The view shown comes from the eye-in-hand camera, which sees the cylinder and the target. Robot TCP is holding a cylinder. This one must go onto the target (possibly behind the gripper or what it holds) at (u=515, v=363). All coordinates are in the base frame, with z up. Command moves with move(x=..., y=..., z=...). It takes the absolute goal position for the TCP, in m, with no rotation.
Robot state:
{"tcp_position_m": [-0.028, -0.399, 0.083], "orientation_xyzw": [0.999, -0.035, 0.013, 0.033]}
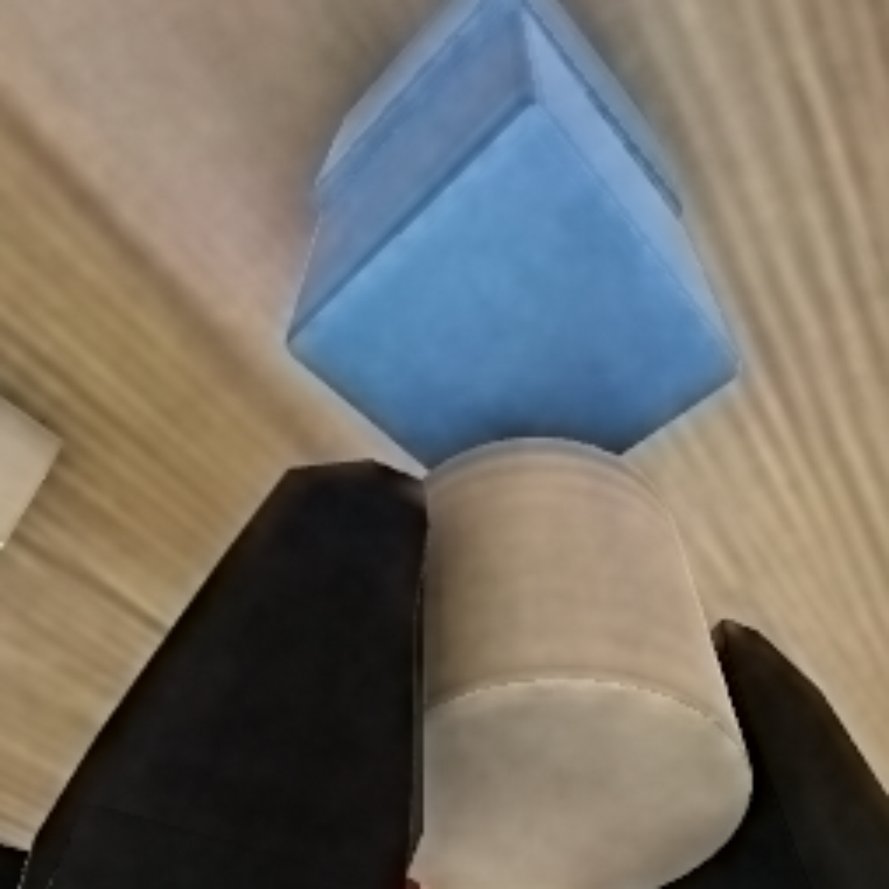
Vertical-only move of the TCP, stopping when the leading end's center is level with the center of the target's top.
move(x=-0.028, y=-0.399, z=0.079)

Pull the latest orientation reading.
[0.999, -0.035, 0.013, 0.033]
